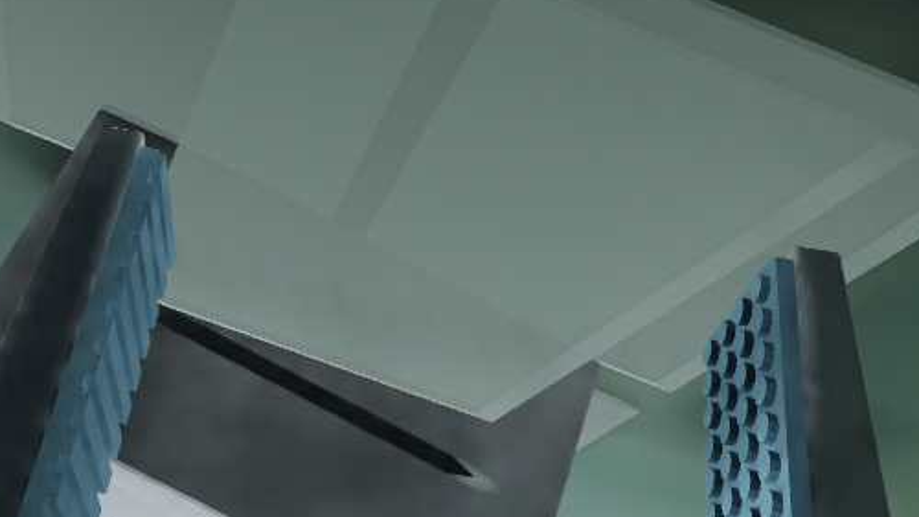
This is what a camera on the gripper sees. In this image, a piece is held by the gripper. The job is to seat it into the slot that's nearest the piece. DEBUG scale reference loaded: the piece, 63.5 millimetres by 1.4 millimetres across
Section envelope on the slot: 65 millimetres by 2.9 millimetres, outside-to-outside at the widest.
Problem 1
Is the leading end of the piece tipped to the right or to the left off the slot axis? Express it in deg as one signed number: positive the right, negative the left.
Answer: -1

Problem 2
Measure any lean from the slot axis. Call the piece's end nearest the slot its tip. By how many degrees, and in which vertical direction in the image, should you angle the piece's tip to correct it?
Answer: 2° up

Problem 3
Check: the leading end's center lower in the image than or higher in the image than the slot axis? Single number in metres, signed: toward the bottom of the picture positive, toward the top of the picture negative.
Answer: -0.0039

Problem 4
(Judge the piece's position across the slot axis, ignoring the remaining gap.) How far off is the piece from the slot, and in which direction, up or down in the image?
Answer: 3.9 mm up

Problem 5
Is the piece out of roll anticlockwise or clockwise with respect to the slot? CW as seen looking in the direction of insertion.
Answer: Anticlockwise
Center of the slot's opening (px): [293, 383]
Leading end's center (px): [310, 357]
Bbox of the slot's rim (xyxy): [108, 287, 474, 476]
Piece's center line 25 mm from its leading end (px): [363, 298]
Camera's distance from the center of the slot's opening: 17.9 cm
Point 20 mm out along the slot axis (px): [331, 344]
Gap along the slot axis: 0.0017 m
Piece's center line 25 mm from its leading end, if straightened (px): [361, 304]
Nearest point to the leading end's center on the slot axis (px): [296, 380]
